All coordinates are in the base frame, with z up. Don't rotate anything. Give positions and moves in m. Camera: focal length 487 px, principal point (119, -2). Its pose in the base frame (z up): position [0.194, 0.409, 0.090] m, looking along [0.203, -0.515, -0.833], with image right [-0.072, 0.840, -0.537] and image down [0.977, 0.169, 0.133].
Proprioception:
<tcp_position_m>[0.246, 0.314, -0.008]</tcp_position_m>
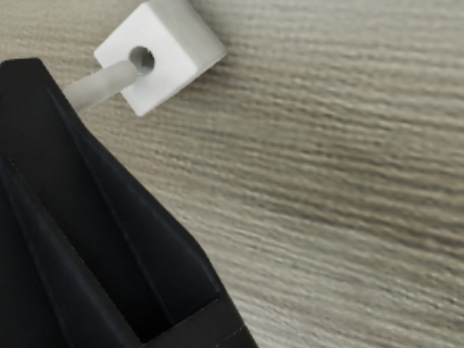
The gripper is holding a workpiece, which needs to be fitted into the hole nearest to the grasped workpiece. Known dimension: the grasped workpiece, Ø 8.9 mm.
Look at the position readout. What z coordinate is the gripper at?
-0.008
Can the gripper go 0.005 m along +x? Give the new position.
[0.251, 0.314, -0.008]
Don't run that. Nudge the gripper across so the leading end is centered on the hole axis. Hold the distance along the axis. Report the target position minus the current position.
[-0.004, 0.003, 0.000]
